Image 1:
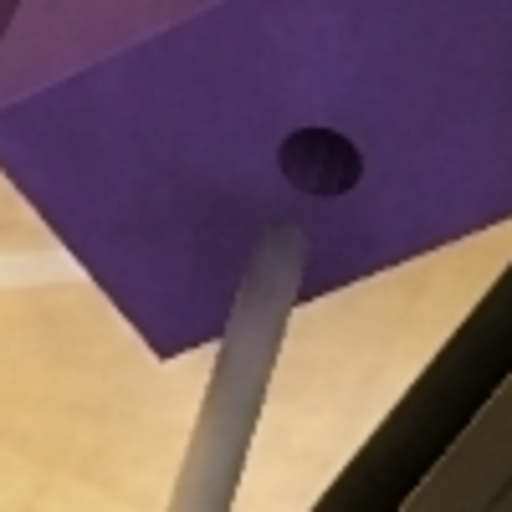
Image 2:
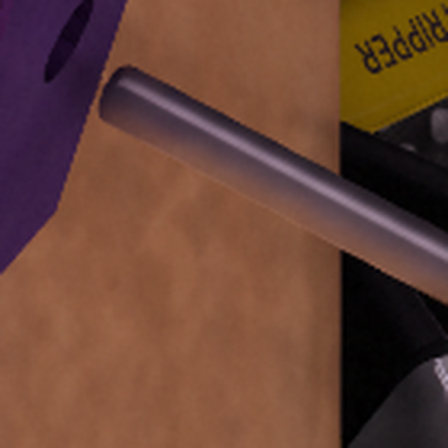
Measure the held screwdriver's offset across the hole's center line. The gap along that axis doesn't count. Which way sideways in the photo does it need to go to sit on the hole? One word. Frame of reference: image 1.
right
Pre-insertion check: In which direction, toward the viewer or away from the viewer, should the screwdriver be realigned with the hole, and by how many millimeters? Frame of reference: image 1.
Toward the viewer, 6.8 mm
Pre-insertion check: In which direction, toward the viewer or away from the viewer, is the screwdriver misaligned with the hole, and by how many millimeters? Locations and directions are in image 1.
Away from the viewer, 6.8 mm
